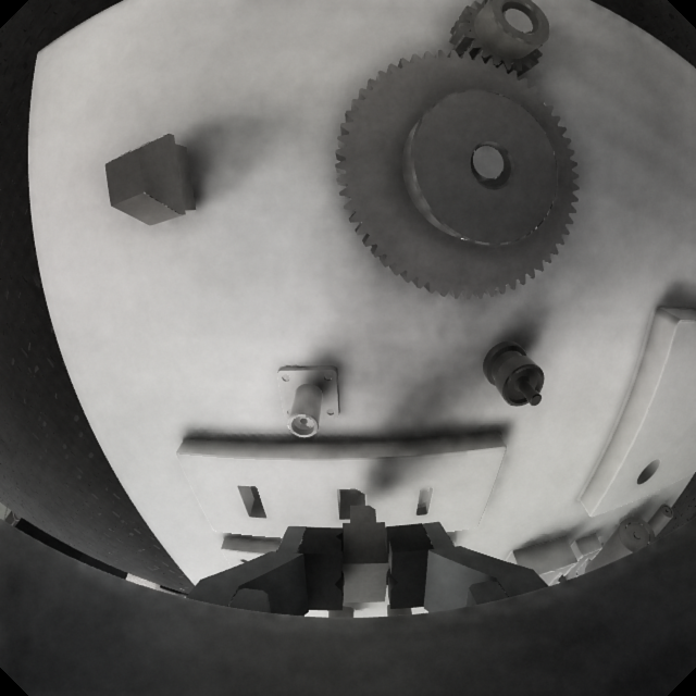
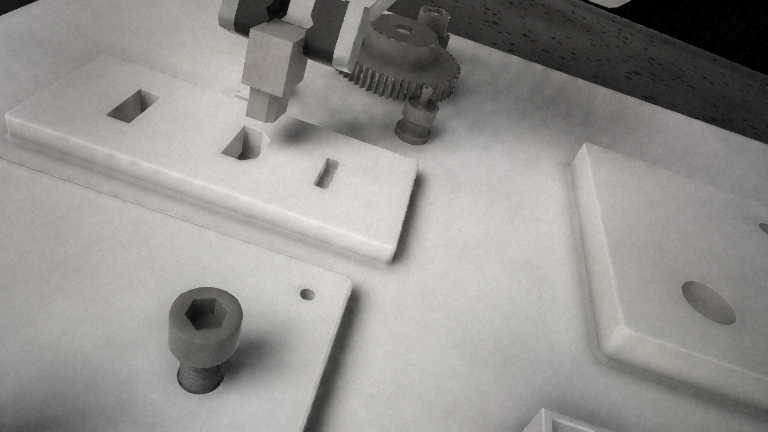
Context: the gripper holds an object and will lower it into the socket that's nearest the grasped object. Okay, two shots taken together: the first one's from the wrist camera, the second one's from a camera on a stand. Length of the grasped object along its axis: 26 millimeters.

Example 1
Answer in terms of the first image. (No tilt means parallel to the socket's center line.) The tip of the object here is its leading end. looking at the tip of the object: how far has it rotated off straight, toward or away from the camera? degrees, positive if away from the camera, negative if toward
+9°
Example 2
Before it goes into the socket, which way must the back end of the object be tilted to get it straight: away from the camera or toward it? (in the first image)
The back end must be tilted 9° away from the camera.
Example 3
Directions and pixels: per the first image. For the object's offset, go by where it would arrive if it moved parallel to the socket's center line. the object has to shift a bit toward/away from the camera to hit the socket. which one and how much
away, 4 mm
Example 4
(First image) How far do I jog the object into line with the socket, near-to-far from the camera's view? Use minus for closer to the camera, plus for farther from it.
+4 mm
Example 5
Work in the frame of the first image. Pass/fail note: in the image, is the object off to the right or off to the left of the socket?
Off to the right
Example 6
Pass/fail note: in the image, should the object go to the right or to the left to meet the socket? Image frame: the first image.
To the left
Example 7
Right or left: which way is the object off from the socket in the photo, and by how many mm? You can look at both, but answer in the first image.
Right, 4 mm
